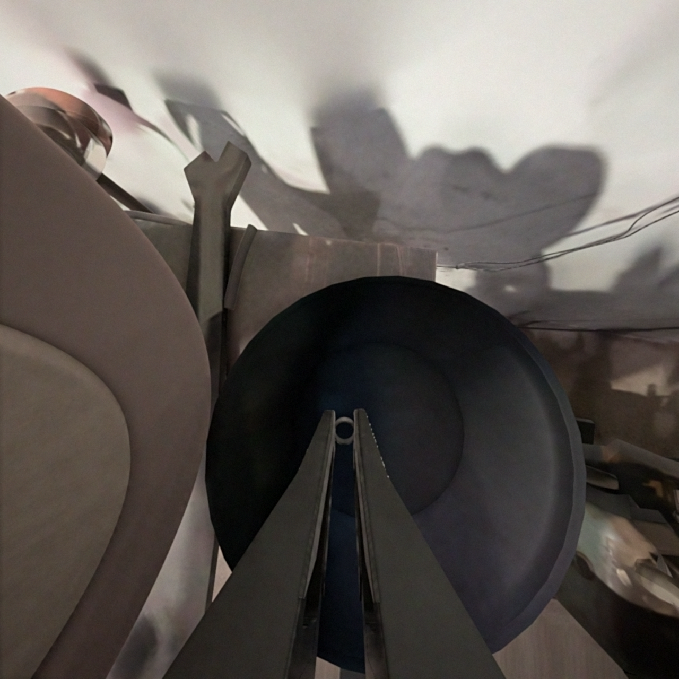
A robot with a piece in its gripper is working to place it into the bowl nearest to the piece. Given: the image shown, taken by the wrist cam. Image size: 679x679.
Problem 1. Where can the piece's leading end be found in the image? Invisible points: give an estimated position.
x=344, y=429
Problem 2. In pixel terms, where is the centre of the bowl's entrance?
x=391, y=456
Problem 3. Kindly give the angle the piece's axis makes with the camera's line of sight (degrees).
19°
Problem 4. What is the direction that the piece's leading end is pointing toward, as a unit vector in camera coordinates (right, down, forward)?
[0.04, 0.09, 0.99]
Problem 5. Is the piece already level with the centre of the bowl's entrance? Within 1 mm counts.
yes
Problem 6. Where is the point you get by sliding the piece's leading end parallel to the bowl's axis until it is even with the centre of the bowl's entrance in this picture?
x=344, y=428
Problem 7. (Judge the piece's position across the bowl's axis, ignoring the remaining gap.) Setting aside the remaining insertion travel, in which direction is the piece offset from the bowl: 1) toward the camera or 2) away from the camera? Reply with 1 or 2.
1
